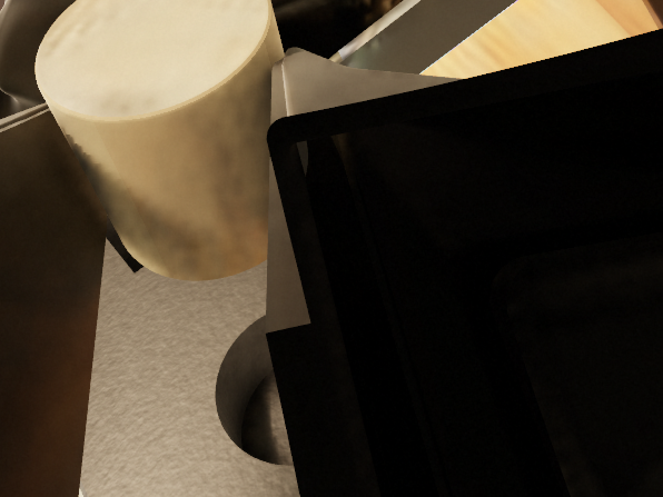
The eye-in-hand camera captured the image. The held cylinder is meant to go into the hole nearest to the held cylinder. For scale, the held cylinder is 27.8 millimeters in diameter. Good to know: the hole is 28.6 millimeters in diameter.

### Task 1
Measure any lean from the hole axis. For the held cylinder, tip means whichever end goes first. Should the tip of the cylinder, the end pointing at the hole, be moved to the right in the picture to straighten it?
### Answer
Yes
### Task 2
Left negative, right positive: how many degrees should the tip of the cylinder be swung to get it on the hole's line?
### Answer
3°
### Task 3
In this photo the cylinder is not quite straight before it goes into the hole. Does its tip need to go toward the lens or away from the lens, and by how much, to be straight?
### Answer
Toward the lens, 7°
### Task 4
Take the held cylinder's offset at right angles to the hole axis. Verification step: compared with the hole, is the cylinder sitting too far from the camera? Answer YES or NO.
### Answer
YES
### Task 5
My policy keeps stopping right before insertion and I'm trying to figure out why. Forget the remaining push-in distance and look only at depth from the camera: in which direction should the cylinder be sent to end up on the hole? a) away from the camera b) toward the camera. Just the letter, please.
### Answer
b
